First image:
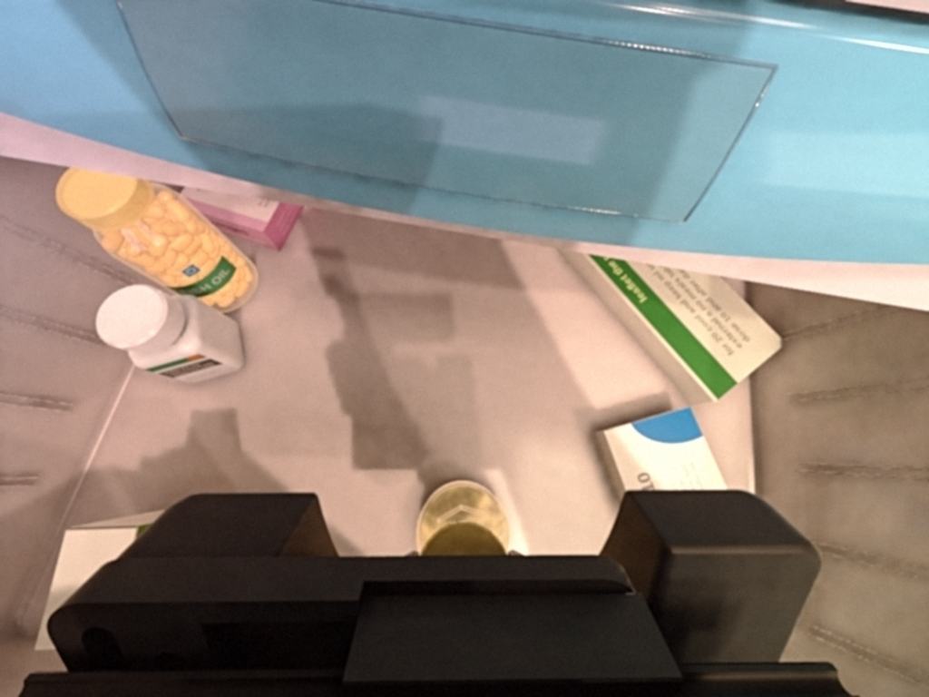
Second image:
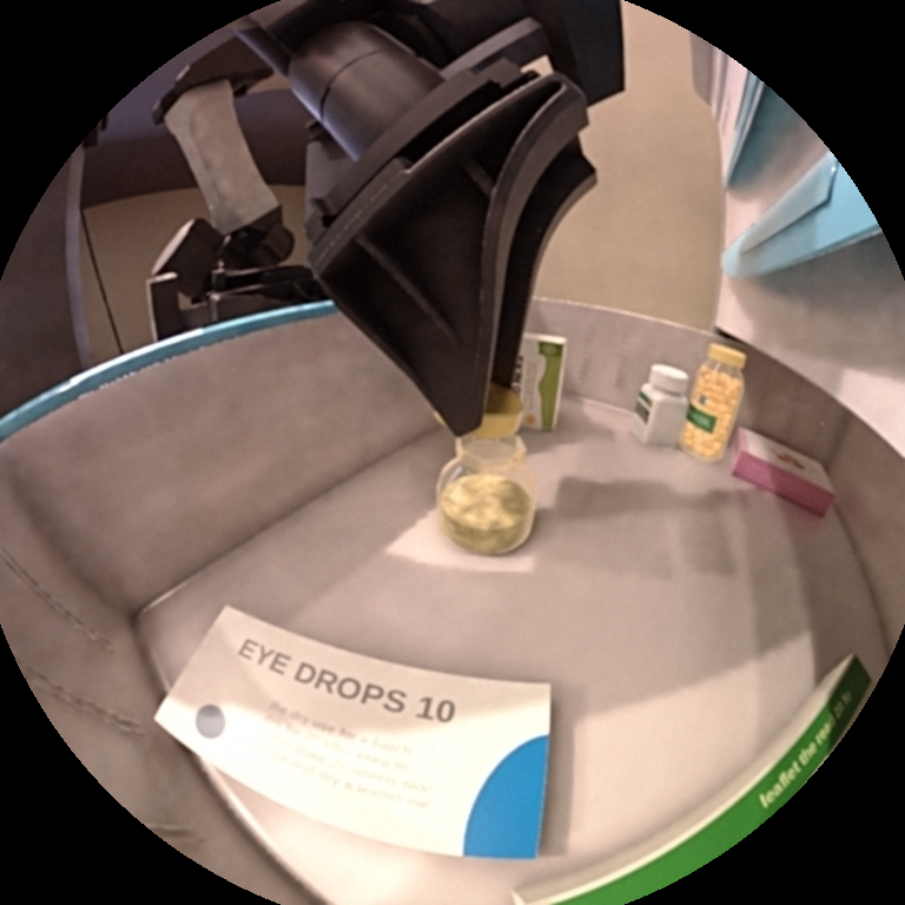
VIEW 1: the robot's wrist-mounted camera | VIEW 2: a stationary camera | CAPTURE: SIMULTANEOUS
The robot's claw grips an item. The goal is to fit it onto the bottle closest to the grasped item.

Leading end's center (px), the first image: [463, 571]
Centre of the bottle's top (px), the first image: [464, 544]
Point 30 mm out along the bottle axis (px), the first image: [467, 563]
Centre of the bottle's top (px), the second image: [490, 443]
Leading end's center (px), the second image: [477, 415]
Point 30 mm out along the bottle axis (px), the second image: [495, 377]
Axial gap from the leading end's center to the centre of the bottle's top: 11.3 mm
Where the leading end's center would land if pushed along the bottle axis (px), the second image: [476, 439]
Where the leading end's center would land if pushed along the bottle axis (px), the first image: [462, 563]
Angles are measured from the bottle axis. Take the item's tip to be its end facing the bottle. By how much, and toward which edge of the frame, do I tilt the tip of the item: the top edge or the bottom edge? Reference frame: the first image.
8° toward the top edge
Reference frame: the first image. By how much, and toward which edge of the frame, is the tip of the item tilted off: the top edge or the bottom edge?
8° toward the bottom edge
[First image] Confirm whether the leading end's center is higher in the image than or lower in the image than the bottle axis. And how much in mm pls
Lower, 7.4 mm
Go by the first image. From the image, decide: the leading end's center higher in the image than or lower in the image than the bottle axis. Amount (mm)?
Lower, 7.4 mm
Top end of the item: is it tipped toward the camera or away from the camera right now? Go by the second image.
toward
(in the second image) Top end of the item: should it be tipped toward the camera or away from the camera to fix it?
away
